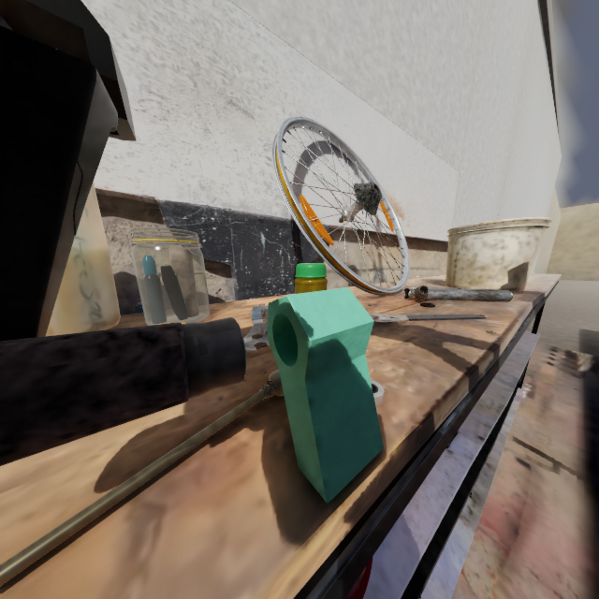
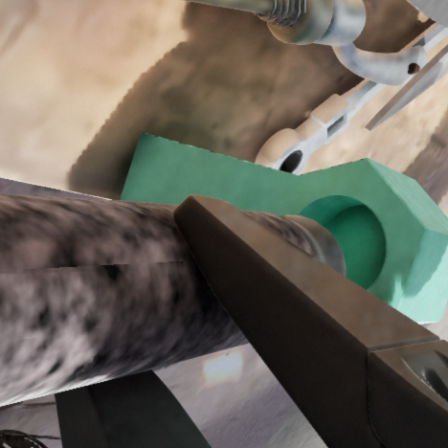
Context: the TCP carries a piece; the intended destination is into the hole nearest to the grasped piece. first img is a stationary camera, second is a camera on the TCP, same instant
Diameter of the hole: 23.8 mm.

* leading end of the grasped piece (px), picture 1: (237, 348)
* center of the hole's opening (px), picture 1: (283, 339)
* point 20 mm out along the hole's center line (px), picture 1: (238, 352)
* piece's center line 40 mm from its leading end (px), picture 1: (56, 389)
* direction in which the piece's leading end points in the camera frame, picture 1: [0.81, -0.07, 0.58]
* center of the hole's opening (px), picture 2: (334, 247)
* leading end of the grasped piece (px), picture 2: (294, 271)
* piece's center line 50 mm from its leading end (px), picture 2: (156, 282)
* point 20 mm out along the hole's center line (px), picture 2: (297, 241)
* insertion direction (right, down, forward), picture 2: [0.48, 0.08, 0.87]
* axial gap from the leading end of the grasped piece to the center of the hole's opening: 21.1 mm
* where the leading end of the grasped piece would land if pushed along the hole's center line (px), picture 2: (334, 275)
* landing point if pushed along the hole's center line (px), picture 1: (288, 334)

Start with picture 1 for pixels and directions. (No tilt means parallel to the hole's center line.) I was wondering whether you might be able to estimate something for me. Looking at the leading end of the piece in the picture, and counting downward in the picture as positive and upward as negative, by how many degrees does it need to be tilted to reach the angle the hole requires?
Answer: -2°

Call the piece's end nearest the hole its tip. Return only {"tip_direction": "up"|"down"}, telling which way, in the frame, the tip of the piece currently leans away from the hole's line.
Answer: {"tip_direction": "down"}

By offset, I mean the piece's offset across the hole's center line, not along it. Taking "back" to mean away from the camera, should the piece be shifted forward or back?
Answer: back

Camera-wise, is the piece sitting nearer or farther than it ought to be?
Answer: nearer

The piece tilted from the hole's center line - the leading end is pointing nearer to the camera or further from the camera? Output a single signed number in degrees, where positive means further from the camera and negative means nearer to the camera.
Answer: +4

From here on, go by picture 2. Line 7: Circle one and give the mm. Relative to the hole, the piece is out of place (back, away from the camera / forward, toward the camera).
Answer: Forward, toward the camera, 0.9 mm

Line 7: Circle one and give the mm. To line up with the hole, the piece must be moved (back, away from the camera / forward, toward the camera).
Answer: Back, away from the camera, 0.9 mm
